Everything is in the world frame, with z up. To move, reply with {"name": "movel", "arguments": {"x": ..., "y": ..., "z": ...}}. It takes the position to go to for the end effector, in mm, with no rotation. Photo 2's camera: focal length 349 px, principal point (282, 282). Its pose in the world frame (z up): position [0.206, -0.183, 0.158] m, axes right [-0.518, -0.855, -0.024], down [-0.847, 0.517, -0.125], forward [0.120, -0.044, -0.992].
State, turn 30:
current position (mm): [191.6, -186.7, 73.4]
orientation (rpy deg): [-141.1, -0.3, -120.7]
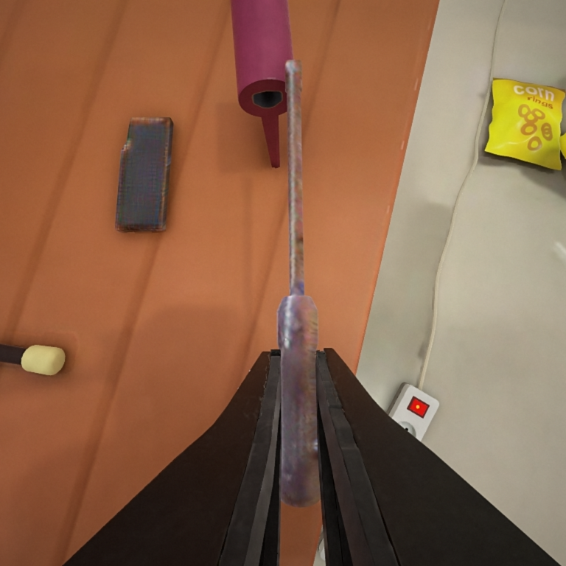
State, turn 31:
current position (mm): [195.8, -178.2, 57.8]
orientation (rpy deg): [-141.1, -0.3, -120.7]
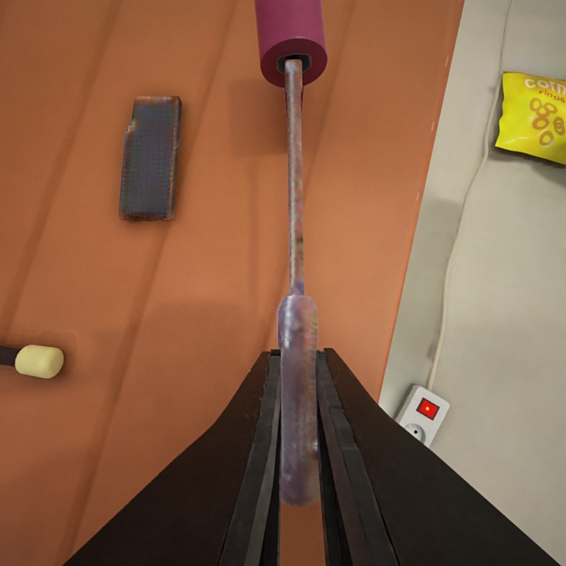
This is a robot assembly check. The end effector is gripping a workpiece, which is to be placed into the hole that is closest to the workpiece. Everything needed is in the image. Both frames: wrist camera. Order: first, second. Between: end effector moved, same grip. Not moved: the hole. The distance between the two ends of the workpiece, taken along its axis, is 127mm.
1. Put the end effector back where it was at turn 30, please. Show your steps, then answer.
Now at [195.8, -178.2, 57.8]
Move by [-4.2, -8.5, 15.6]
x: 195.8 - 4.2 = 191.6
y: -178.2 - 8.5 = -186.7
z: 57.8 + 15.6 = 73.4
Answer: {"name": "movel", "arguments": {"x": 191.6, "y": -186.7, "z": 73.4}}
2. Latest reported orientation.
[-141.1, -0.3, -120.7]
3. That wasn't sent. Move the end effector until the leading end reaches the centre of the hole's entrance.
{"name": "movel", "arguments": {"x": 196.9, "y": -179.1, "z": 54.4}}
